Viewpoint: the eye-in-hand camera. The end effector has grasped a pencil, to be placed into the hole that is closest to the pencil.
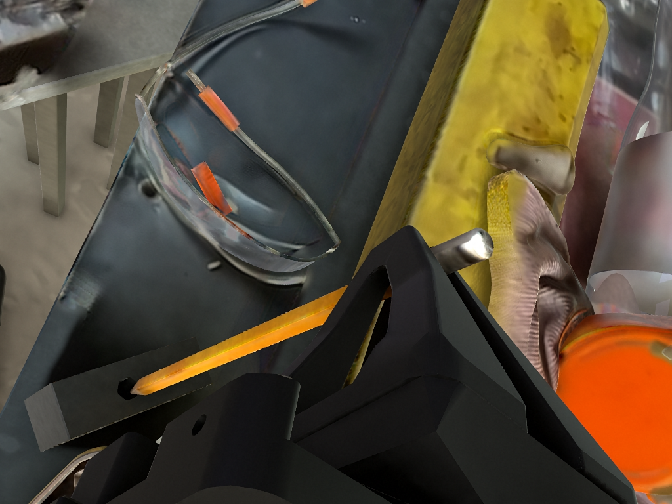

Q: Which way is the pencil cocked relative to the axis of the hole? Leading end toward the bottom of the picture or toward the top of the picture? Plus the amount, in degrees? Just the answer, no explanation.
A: Up, 1°

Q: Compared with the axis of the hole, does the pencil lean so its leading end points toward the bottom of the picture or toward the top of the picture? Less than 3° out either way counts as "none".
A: none

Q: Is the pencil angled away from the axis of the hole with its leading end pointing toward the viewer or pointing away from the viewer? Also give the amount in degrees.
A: Away, 1°

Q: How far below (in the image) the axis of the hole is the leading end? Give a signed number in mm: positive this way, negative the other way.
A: 2
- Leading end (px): (130, 392)
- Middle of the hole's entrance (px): (128, 388)
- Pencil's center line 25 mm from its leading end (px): (154, 382)
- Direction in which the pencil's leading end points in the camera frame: [-0.62, 0.32, 0.71]
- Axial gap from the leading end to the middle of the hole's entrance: 2 mm
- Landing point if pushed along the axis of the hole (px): (129, 393)
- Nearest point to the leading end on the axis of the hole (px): (129, 387)
